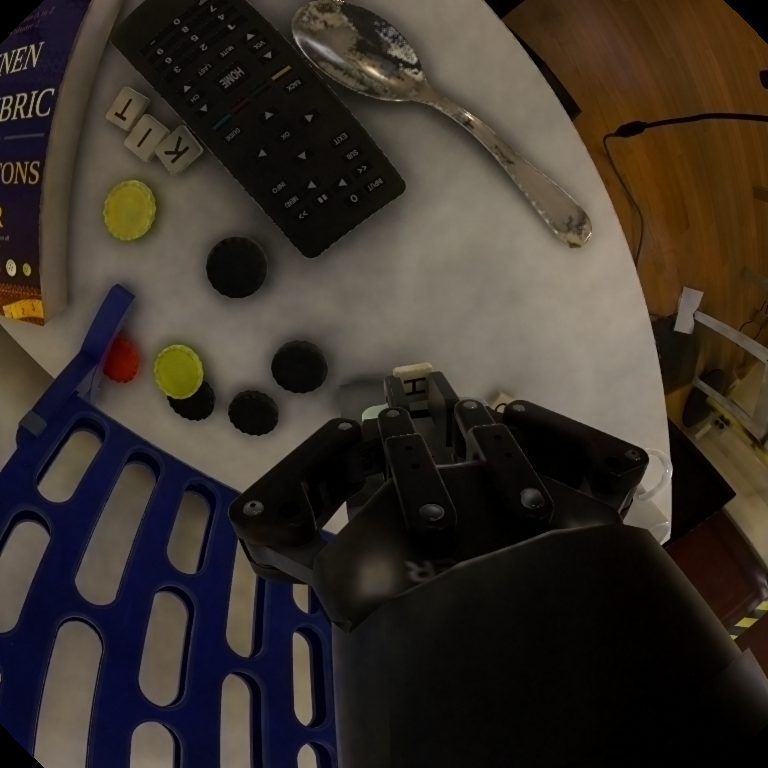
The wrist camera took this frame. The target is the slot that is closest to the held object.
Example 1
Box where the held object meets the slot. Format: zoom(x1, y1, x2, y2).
zoom(350, 330, 450, 430)
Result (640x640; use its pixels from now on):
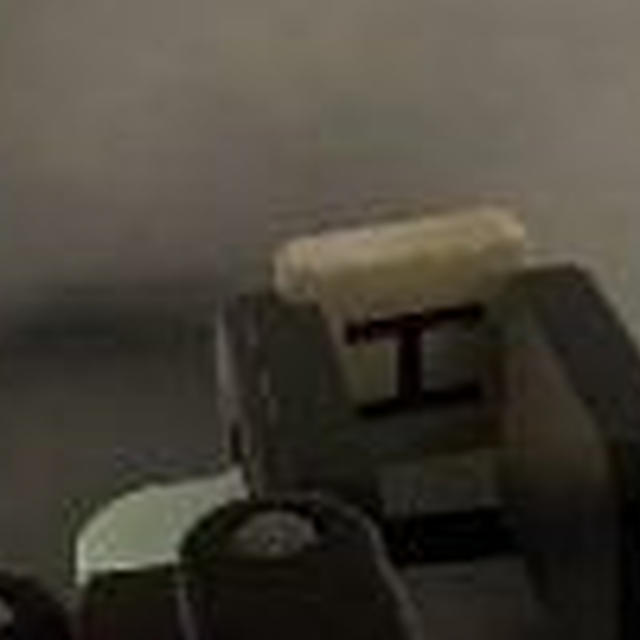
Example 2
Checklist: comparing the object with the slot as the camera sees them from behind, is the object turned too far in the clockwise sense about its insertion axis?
No
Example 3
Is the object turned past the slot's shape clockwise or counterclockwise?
counterclockwise
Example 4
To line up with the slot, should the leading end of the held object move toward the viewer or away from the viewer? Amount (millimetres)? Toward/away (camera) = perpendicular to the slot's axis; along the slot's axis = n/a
1.7 mm away
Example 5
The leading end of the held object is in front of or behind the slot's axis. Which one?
In front
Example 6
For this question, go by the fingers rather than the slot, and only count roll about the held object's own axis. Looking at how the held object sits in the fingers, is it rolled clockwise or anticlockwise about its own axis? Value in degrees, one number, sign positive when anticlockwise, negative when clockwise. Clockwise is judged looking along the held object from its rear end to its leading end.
10
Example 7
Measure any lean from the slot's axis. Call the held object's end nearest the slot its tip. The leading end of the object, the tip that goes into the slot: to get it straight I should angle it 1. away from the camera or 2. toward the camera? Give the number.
1
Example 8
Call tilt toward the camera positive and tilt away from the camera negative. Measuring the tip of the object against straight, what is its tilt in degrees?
+3°
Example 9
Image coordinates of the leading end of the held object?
[402, 452]
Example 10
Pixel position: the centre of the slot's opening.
[407, 541]
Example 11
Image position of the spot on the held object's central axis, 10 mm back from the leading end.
[403, 343]
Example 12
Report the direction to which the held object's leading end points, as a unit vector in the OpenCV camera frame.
[0.03, 0.87, 0.49]
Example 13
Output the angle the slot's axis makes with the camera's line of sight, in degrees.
52
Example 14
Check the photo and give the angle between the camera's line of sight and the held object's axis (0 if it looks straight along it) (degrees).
58
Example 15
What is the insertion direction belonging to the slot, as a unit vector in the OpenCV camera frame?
[0.01, 0.84, 0.54]
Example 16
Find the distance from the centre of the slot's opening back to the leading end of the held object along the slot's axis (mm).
10.1
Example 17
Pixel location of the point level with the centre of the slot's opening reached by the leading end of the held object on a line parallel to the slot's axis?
[398, 553]
